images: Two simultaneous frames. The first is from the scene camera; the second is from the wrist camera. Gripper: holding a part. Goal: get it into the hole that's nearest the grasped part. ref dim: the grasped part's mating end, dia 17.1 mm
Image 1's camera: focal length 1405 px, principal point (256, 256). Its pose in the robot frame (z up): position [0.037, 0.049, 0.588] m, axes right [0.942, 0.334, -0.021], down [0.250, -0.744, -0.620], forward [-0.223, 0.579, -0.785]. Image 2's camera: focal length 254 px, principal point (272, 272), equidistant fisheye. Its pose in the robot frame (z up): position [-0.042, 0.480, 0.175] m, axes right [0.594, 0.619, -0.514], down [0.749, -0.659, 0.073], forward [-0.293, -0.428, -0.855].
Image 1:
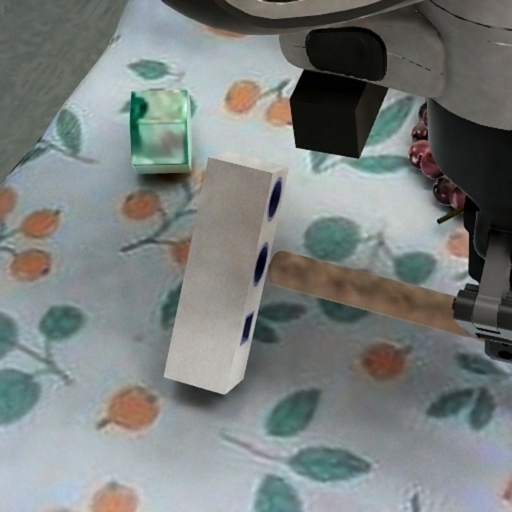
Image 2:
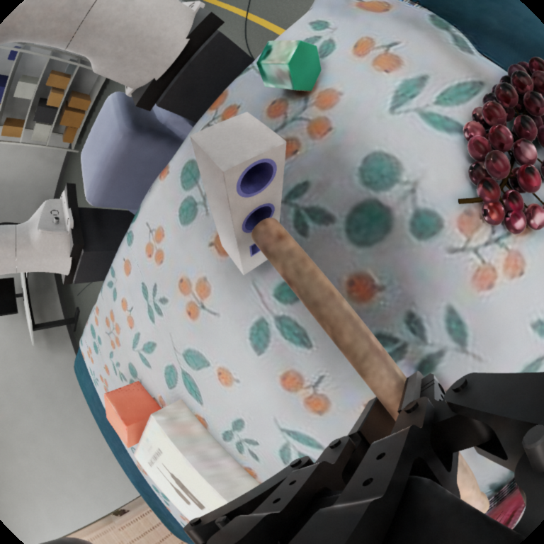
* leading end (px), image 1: (269, 265)
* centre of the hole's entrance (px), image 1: (260, 264)
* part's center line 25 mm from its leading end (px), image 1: (319, 278)
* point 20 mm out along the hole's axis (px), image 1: (300, 275)
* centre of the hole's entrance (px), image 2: (258, 218)
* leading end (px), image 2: (260, 225)
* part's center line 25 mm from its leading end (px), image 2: (289, 258)
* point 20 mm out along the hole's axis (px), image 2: (280, 244)
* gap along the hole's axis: 4.9 mm
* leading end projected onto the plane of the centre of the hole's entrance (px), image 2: (255, 219)
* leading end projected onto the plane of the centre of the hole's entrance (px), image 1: (260, 263)
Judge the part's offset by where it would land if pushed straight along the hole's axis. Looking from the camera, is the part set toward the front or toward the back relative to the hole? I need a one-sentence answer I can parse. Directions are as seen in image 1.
It is set toward the front.
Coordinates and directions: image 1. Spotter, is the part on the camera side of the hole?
Yes
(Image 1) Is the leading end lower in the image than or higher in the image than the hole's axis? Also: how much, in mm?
0.6 mm higher
